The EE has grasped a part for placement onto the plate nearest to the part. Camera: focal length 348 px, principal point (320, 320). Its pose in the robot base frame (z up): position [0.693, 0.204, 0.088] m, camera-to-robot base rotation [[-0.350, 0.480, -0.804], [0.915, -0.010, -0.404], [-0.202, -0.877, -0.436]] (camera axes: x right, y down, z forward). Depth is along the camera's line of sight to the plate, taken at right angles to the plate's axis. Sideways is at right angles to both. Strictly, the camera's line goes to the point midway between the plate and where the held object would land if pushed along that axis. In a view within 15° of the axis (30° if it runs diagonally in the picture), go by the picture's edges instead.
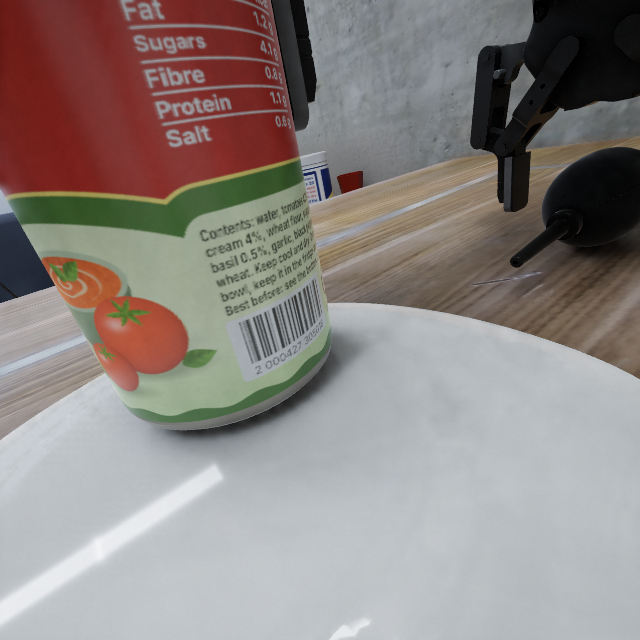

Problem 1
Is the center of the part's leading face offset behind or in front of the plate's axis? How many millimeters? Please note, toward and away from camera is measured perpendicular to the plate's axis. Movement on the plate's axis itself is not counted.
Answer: behind, 22.4 mm
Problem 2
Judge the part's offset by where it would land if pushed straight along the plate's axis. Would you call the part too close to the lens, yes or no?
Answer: No
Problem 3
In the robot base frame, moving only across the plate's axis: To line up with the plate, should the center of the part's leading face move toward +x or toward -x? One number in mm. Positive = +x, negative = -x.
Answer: +23.5
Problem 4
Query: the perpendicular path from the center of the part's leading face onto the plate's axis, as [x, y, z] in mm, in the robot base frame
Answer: [23.5, 8.6, 0.0]
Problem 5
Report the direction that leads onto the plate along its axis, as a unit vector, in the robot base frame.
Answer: [0.00, 0.00, -1.00]
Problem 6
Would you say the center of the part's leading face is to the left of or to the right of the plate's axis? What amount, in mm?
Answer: right, 11.2 mm
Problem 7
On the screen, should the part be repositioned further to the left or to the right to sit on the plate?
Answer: It should be repositioned further to the left.
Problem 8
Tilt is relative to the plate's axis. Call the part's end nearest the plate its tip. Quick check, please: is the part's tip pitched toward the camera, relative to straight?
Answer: No
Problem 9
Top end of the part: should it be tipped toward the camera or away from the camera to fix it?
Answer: away
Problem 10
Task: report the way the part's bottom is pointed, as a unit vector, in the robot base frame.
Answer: [-0.01, -0.03, -1.00]
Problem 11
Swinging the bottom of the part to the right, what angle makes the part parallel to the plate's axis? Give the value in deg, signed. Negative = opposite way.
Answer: +1
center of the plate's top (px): (217, 422)
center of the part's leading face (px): (234, 359)
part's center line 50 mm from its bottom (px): (179, 202)
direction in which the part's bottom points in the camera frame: [0.18, 0.87, 0.46]
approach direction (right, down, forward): [0.20, 0.88, 0.44]
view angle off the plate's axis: 54°
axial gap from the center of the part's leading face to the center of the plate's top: 3.8 mm
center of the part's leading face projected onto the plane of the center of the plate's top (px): (238, 369)
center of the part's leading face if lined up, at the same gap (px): (212, 411)
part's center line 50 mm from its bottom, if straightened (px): (176, 202)
